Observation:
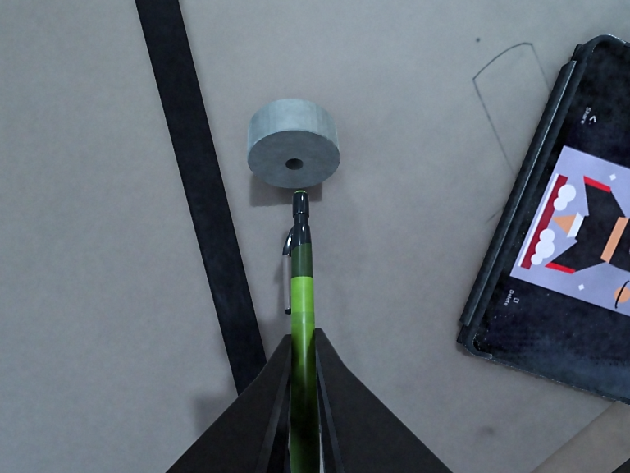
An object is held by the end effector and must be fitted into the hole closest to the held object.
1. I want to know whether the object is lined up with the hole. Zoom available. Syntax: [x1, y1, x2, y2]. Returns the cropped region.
[240, 150, 350, 260]
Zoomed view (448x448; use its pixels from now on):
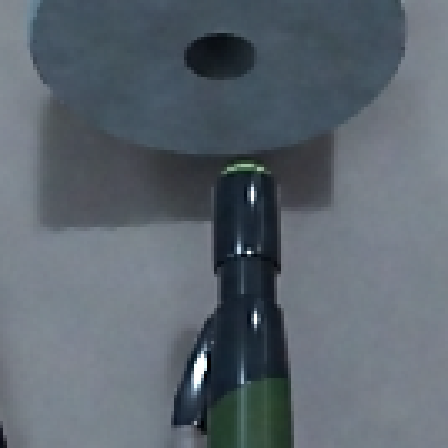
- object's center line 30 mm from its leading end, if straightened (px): (256, 368)
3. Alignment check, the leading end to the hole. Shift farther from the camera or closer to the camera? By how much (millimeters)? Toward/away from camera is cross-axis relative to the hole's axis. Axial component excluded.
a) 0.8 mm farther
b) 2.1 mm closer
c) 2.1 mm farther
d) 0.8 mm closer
b
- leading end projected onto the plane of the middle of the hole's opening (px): (239, 65)
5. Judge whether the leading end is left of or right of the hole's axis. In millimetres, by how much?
right, 2.7 mm
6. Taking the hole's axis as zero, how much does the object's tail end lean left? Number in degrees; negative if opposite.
+2
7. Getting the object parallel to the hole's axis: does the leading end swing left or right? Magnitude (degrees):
left, 2°
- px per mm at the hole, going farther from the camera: 4.1
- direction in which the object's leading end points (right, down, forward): [-0.04, -0.91, 0.41]
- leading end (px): (245, 176)
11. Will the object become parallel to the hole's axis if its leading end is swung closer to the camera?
yes
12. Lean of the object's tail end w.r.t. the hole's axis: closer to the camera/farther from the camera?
closer
